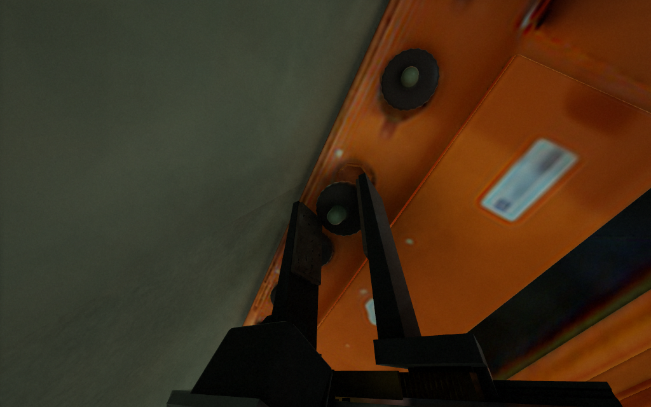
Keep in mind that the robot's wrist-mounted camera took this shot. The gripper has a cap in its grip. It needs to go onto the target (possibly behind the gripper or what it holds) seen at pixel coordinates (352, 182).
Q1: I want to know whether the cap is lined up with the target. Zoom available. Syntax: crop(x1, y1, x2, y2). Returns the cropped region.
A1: crop(290, 120, 390, 220)
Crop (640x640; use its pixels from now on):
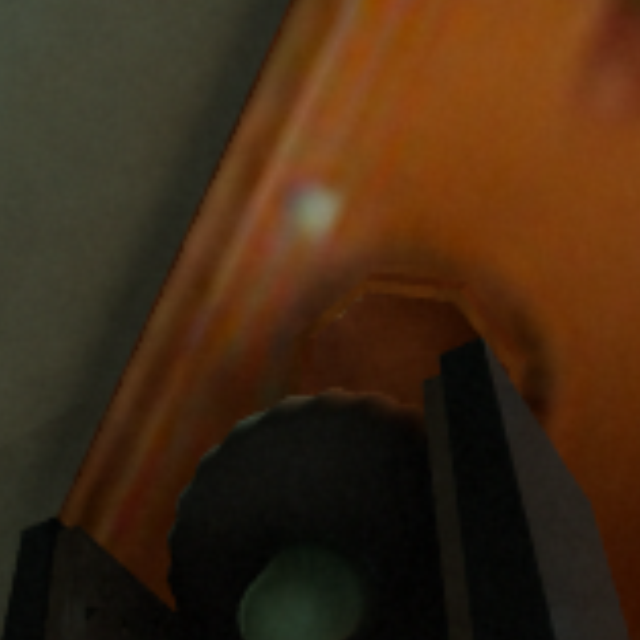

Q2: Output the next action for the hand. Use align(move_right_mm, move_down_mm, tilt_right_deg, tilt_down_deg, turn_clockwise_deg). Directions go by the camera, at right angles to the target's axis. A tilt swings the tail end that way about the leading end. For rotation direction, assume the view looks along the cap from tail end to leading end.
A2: align(-1.9, -9.2, 2, 3, 0)

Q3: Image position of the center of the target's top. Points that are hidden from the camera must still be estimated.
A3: [398, 399]

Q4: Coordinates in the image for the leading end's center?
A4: [351, 556]

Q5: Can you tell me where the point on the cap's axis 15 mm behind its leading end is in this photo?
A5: [309, 598]

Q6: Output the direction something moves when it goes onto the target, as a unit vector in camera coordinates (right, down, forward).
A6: [0.31, -0.31, 0.90]

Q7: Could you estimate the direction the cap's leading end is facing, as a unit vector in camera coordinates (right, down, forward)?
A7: [0.35, -0.25, 0.90]

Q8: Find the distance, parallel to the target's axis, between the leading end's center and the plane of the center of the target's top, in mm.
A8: 33.2 mm

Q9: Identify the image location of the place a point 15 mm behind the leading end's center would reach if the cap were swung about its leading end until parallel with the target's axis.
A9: [315, 607]

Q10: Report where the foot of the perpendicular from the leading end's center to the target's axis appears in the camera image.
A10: [335, 470]
